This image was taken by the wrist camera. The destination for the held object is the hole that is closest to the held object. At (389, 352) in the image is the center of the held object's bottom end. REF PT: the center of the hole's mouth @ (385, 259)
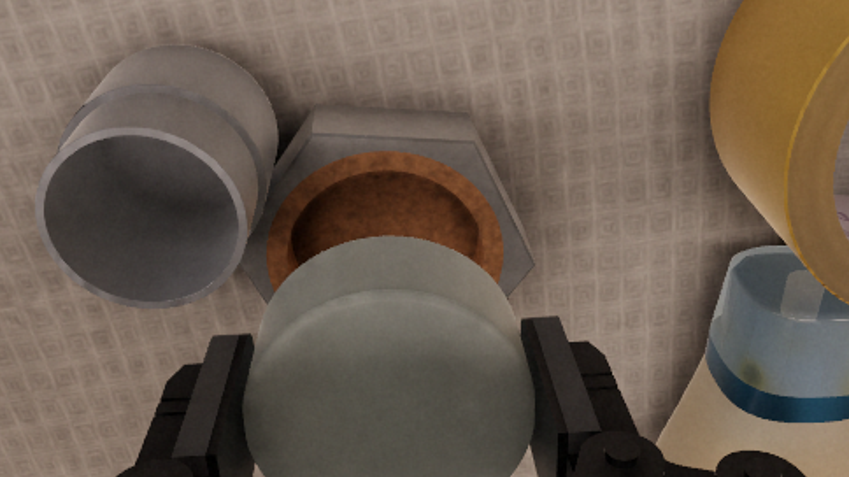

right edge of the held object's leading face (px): (519, 348)
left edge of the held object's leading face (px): (257, 357)
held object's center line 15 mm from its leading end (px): (390, 398)
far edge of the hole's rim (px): (388, 340)
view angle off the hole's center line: 31°
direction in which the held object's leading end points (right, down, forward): [-0.06, -0.41, 0.91]
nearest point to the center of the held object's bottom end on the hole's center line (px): (390, 417)
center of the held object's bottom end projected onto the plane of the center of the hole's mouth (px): (385, 205)

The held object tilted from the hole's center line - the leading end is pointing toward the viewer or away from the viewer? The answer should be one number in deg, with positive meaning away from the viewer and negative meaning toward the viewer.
4

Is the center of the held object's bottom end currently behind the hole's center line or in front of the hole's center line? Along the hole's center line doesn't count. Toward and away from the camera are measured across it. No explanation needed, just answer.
in front

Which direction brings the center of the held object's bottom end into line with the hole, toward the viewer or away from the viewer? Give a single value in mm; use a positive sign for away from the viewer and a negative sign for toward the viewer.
16.5

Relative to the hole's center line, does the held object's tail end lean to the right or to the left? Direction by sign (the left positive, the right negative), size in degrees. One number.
0
